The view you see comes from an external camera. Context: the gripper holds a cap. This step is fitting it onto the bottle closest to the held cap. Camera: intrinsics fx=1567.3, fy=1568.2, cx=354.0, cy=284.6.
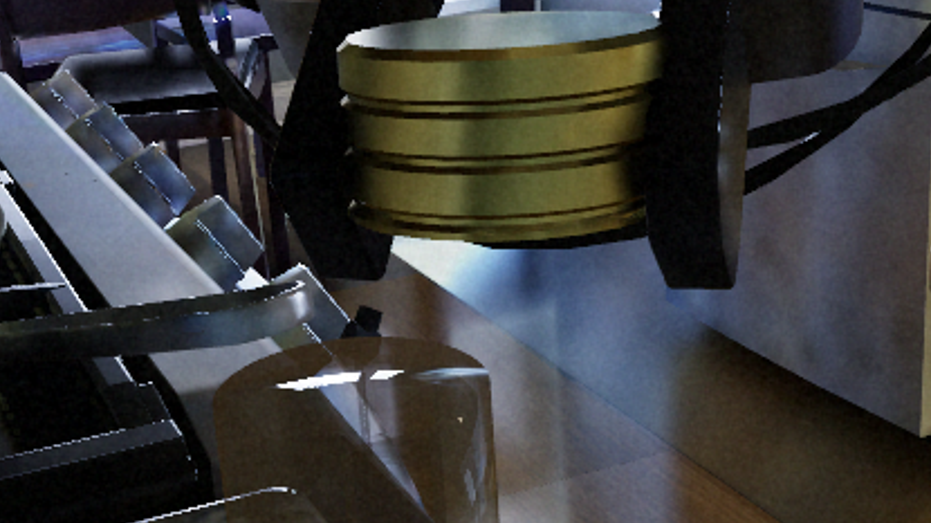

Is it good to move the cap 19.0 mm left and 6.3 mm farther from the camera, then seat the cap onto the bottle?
No. Swing the cap's tail end 4.6° closer to the camera, pivoting on its lower end. Then make that move, and push it straight on.
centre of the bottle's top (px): (351, 389)
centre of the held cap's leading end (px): (509, 204)
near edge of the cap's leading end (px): (522, 242)
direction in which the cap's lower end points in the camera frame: [0.06, 0.96, 0.26]
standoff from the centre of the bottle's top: 22.8 mm
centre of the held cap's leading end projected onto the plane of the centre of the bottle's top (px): (520, 399)
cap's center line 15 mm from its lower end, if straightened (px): (501, 64)
